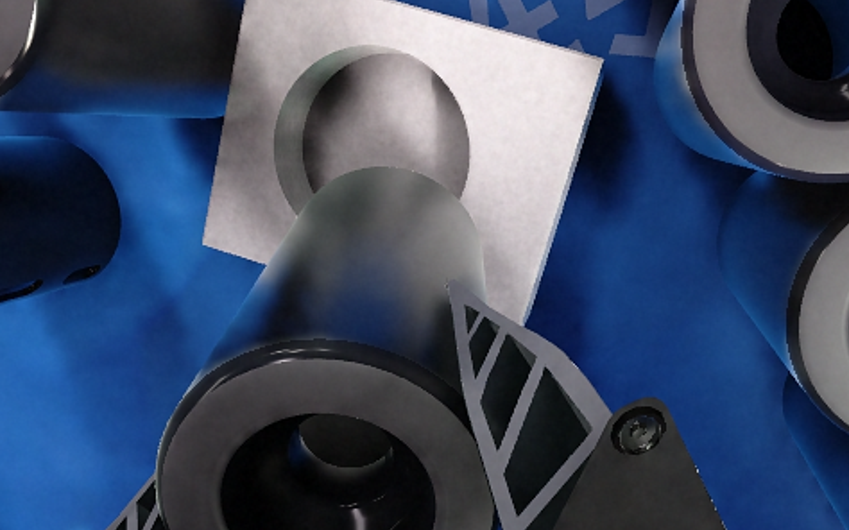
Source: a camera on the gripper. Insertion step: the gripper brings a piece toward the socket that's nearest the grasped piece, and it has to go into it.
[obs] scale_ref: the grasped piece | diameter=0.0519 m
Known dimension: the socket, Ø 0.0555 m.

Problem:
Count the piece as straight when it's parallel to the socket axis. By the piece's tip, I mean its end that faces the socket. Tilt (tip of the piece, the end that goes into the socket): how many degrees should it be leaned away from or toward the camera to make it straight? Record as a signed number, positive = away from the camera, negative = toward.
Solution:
-7°
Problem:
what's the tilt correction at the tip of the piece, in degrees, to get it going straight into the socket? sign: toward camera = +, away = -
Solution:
+7°
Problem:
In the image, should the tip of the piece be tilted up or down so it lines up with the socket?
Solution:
down
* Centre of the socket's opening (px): (369, 153)
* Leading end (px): (386, 261)
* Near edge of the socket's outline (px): (465, 121)
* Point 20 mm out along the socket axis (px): (346, 155)
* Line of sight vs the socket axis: 16 deg
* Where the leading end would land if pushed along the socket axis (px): (394, 257)
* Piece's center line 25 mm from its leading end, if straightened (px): (359, 277)
